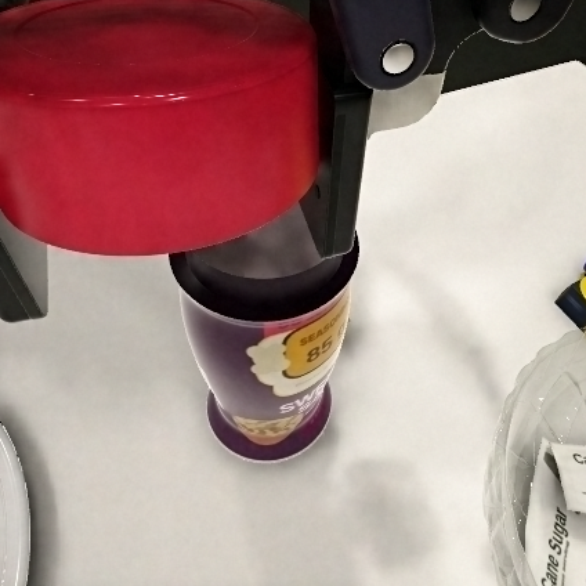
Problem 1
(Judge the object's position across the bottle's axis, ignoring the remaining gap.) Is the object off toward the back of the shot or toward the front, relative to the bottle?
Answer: Toward the front

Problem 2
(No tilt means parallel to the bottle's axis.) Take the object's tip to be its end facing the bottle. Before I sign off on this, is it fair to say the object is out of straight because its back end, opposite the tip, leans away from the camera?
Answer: Yes

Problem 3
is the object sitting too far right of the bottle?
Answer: no

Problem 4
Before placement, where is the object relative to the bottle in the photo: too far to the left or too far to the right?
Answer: It's too far to the left.

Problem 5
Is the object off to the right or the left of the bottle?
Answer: It's off to the left.
